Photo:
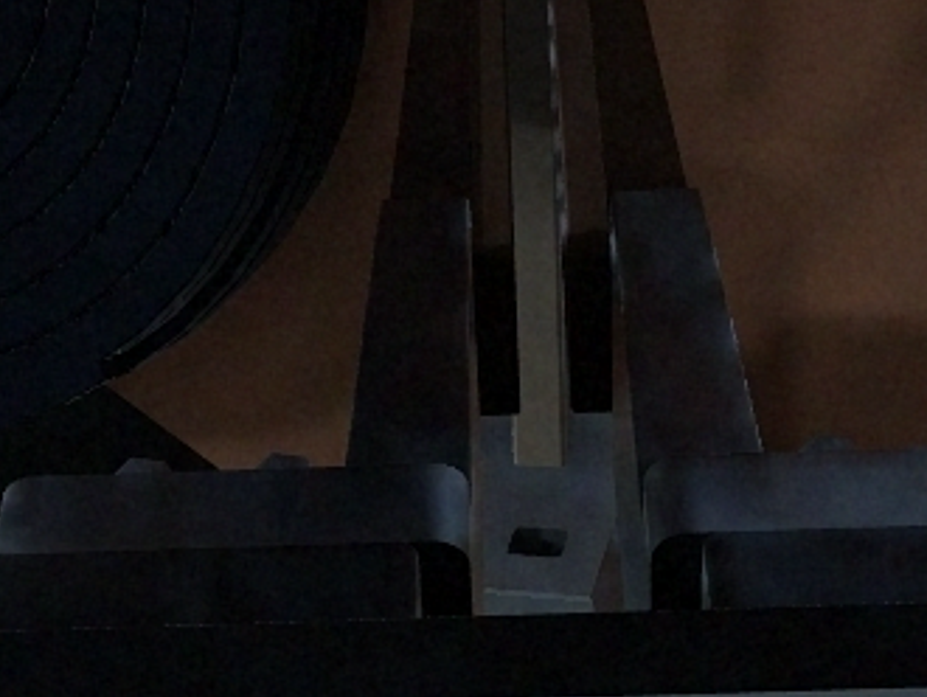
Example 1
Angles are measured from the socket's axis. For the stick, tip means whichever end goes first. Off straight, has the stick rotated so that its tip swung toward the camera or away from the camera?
Toward the camera
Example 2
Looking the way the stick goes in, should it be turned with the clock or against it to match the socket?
With it
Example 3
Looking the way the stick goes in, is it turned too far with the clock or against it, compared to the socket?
Against it
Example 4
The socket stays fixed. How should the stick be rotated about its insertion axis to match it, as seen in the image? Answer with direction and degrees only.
clockwise 10 degrees
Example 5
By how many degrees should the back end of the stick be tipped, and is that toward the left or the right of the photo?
10°, toward the left.
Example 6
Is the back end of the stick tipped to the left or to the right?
right
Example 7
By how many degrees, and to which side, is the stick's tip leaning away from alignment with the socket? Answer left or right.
10 degrees, left
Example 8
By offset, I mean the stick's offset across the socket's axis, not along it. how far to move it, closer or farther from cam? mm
closer, 2 mm
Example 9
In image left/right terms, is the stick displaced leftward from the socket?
No
